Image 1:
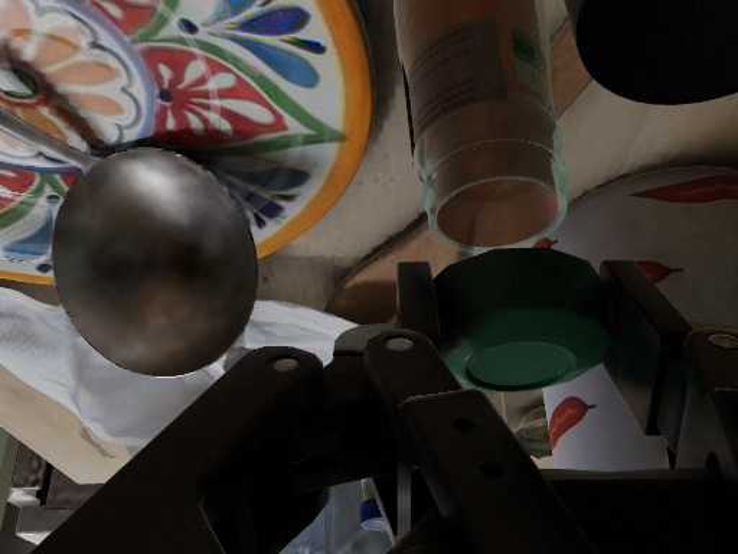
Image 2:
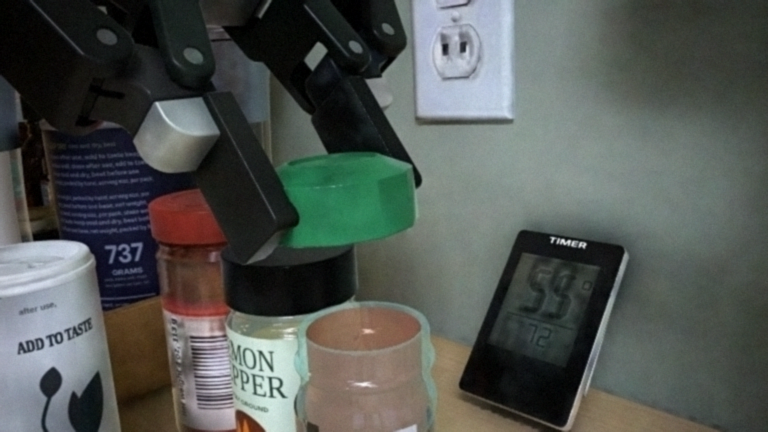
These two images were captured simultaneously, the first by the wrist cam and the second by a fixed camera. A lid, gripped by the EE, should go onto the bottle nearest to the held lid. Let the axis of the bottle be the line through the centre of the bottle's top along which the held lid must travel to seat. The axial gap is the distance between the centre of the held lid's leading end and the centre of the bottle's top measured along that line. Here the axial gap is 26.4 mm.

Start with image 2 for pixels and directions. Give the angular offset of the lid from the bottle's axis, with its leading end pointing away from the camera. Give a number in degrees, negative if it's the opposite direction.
-1
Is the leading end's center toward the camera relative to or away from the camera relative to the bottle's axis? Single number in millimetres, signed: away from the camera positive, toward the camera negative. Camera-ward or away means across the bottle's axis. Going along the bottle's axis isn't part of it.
3.4
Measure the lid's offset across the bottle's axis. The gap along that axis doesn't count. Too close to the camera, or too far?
Too far.
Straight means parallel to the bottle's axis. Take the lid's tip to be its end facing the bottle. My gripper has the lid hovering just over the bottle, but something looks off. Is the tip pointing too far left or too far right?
Too far right.
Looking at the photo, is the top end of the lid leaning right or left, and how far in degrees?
Left, 3°
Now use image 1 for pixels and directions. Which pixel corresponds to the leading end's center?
(509, 298)
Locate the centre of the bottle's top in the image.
(497, 217)
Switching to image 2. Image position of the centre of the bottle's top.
(363, 325)
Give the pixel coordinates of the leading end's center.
(339, 226)
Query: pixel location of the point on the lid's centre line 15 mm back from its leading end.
(333, 168)
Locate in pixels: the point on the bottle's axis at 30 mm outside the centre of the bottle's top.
(358, 214)
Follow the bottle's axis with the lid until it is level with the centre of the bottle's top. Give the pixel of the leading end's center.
(344, 321)
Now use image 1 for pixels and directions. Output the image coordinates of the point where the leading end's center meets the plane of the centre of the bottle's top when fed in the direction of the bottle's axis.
(496, 204)
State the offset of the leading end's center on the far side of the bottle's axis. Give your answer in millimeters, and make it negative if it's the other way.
-6.0
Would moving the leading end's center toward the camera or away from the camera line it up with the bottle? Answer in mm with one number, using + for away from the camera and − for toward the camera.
6.0
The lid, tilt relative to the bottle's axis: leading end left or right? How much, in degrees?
right, 1 degree
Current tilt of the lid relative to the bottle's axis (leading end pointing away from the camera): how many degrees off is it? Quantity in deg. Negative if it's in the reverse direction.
3
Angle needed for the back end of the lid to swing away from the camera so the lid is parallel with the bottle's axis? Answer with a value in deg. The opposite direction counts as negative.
3
